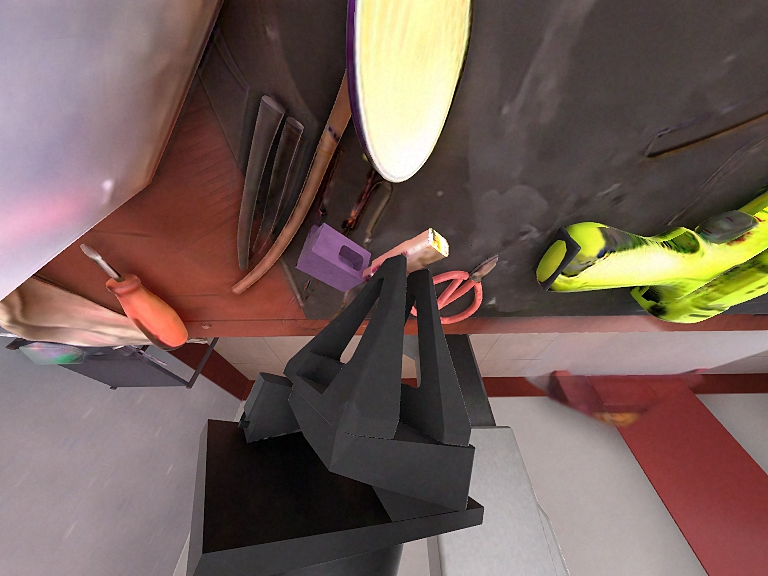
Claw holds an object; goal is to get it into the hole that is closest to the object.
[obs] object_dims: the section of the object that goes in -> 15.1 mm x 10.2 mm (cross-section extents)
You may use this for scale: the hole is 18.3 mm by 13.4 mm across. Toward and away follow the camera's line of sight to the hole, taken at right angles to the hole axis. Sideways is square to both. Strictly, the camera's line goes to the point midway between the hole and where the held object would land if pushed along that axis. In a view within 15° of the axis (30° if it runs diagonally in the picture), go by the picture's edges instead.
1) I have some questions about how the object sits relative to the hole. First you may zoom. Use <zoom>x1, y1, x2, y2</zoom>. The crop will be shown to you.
<zoom>320, 180, 460, 320</zoom>
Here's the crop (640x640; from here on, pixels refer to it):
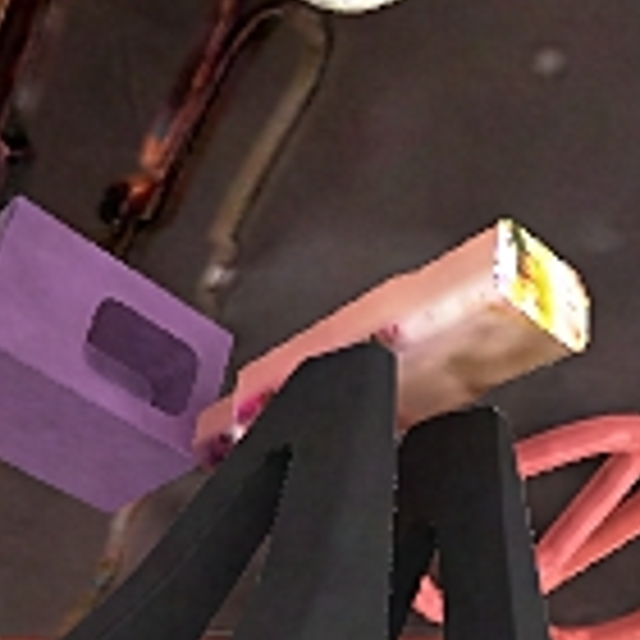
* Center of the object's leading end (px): (224, 447)
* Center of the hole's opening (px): (143, 357)
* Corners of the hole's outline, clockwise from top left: (103, 290), (202, 353), (183, 424), (77, 362)
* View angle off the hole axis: 41 degrees
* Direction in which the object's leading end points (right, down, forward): [-0.63, 0.27, 0.73]
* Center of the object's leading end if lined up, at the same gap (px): (149, 353)
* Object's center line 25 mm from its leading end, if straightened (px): (335, 386)
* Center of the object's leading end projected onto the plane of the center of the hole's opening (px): (218, 451)
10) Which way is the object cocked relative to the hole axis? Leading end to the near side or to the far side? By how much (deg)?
1 degree to the far side
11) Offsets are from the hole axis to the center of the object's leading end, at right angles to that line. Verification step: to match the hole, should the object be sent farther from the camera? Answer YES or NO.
NO
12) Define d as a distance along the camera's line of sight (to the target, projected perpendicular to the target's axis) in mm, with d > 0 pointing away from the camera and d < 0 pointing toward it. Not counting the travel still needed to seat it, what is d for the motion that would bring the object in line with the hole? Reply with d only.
-2.5
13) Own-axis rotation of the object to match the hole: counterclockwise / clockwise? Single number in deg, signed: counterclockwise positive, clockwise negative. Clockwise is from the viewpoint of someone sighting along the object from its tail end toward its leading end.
-2
